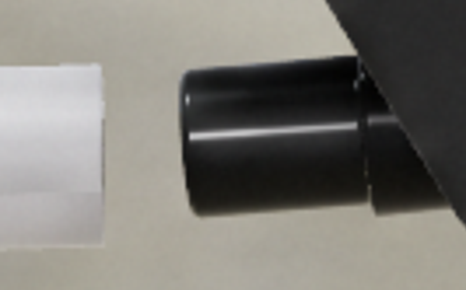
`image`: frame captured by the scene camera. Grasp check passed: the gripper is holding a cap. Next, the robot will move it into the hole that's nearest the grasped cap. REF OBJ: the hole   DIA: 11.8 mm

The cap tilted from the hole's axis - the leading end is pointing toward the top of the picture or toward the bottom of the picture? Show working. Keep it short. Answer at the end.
Leading end at (186,145)
10 mm back along its center line: (315,134)
If it were straight, that would be at (315,142)
The difference has a component of 7.9 px toward the top of the picture
At about 12.84 px/mm, that's 7.9 / 12.84 = 0.6 mm
Its back end leans asin(0.6 / 10) = 3° that way, so its leading end points toward the bottom of the picture
Final answer: Down
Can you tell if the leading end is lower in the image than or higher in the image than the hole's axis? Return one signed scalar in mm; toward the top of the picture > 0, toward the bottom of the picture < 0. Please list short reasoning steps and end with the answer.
Leading end at (186,145), hole at (103,156)
Gap along the axis ≈ 6.5 mm
Pushed straight in, it lands at (103,147)
Its miss has a component of 9.1 px toward the top of the picture
Scale that way ≈ 12.86 px/mm
Offset = 9.1 / 12.86 = 0.7 mm
Final answer: 0.7
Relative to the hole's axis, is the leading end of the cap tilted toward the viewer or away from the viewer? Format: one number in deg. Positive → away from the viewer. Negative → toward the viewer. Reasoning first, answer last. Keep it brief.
If it were straight, the cap would be seen about 90° from end-on
It's seen about 85° from end-on
Its back end leans 90 - 85 = 5° toward the viewer, so its leading end points away from the viewer
Final answer: 5
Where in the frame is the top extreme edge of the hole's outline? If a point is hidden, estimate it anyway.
(101,77)
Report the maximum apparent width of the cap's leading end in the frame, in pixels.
150
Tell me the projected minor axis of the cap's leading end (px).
13
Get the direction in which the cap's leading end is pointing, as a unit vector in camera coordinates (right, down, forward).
[-0.98, 0.07, 0.16]
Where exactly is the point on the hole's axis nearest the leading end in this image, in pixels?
(187,154)
